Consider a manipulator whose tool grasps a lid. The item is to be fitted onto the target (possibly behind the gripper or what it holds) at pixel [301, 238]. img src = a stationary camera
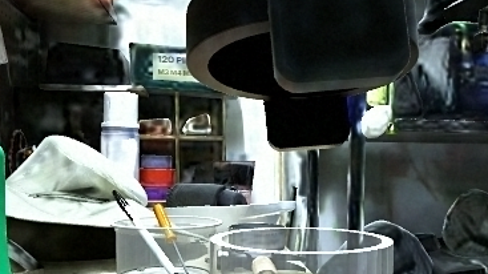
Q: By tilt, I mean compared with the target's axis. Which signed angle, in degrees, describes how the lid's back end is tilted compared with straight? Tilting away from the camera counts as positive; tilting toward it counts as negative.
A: +9°
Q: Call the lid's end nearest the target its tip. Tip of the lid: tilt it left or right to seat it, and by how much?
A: Left by 3°
